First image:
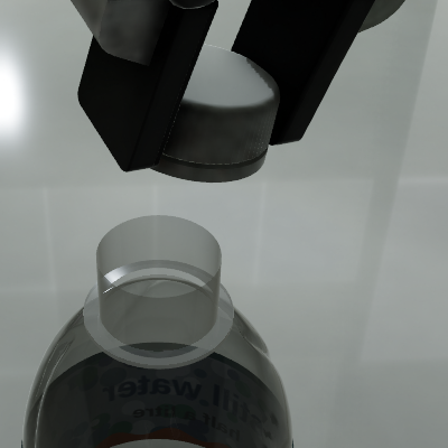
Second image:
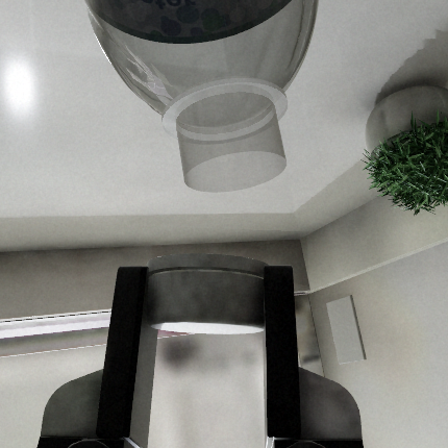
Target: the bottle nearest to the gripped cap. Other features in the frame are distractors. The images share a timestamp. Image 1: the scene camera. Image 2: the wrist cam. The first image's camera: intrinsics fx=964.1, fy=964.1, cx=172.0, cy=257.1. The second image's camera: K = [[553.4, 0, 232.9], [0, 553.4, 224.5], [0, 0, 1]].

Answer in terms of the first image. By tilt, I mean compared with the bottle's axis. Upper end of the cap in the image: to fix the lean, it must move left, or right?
left
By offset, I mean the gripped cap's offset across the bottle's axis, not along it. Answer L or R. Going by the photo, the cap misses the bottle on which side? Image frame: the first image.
R
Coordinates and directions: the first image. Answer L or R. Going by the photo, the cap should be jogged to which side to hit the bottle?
L
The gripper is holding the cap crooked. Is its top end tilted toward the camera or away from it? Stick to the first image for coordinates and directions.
away
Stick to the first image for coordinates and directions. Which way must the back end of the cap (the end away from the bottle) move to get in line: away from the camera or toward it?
Toward it
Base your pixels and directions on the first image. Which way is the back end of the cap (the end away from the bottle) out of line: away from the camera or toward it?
Away from the camera
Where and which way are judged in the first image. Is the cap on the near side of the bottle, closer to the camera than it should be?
No
